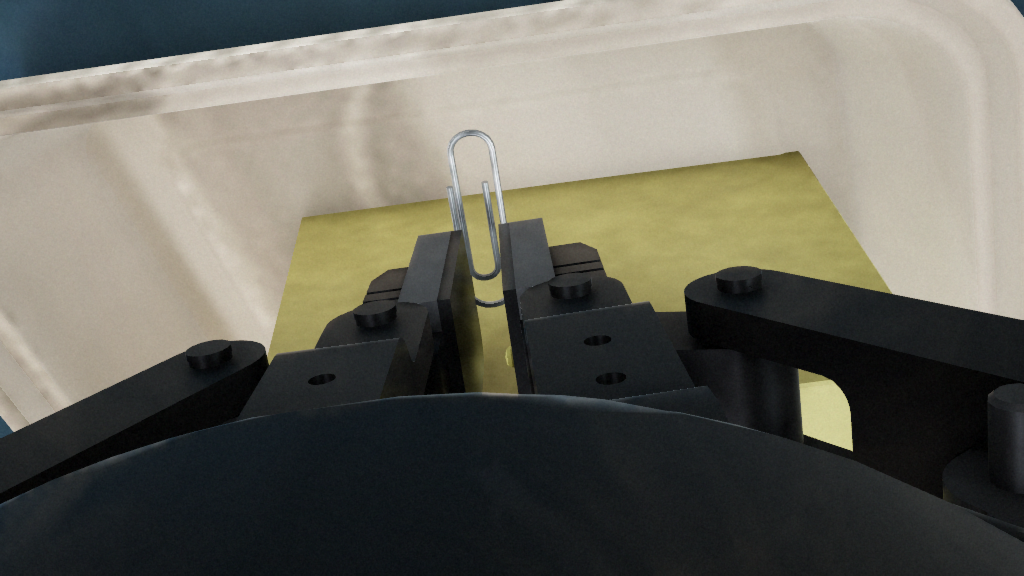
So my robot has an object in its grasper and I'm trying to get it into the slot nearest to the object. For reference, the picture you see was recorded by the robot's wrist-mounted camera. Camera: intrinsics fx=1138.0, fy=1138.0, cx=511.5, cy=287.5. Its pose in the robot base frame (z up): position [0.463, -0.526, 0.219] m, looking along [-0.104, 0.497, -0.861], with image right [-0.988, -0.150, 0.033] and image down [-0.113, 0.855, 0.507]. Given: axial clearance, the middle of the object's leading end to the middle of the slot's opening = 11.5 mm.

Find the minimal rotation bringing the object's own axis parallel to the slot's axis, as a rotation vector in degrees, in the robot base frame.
[1, 0, 0]
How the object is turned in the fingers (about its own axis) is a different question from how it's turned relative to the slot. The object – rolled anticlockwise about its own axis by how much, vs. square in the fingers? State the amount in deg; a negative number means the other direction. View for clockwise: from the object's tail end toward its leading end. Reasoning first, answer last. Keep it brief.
Across its leading end, its midline runs from (474, 309) to (513, 304)
Square in the fingers, that would run from (474, 309) to (513, 304)
So it's rolled about 0°
Answer: 0
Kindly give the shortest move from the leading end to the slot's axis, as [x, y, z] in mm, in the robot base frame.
[-6.8, -1.9, -3.0]
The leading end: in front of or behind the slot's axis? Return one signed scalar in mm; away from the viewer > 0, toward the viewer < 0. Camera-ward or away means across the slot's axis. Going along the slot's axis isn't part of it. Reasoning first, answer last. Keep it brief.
Leading end at (494, 307), slot at (546, 351)
Gap along the axis ≈ 11.5 mm
Pushed straight in, it lands at (503, 367)
Its miss has a component of 9.4 px toward the viewer
Scale that way ≈ 3.47 px/mm
Offset = 9.4 / 3.47 = 2.7 mm
Answer: -2.7
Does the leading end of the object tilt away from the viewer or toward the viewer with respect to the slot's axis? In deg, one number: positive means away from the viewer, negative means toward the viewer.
+1
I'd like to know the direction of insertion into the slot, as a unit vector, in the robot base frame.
[-0.27, 0.96, 0.00]
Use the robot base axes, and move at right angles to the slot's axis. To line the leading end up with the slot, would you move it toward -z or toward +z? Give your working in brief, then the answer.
Move to the right ≈ 7.2 mm, along [-0.96, -0.27, -0.04]
Move away from the viewer ≈ 2.7 mm, along [0.04, 0.01, -1.00]
z: 7.2 × -0.04 + 2.7 × -1.0 = -3.0 mm
Answer: -z
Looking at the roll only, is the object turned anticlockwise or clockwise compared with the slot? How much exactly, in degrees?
0°
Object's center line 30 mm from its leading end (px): (464, 130)
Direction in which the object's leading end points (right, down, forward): [0.13, 0.85, 0.52]
